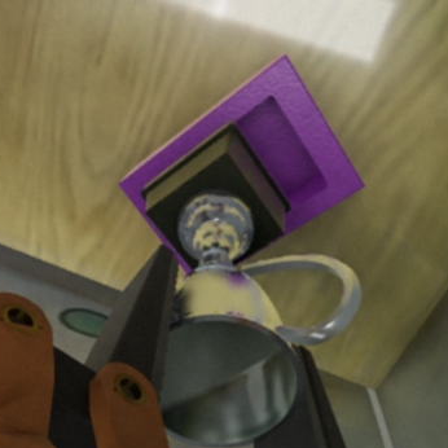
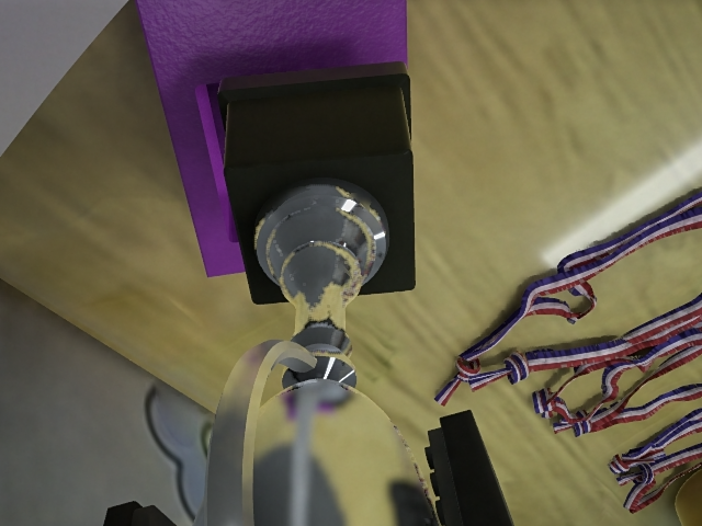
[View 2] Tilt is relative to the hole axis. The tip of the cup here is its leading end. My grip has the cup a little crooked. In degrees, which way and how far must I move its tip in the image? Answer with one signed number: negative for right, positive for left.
5.4°
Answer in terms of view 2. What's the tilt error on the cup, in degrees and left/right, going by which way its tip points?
5.4° right
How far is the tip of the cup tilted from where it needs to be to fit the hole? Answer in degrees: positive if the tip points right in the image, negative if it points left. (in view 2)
+5.4°
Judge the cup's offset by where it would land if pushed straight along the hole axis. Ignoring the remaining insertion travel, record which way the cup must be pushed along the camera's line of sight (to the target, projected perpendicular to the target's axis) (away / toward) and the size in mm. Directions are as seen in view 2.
Away, 14.2 mm
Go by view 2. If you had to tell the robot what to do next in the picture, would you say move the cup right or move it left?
I'd say move it left.
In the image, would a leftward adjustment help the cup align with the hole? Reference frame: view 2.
Yes
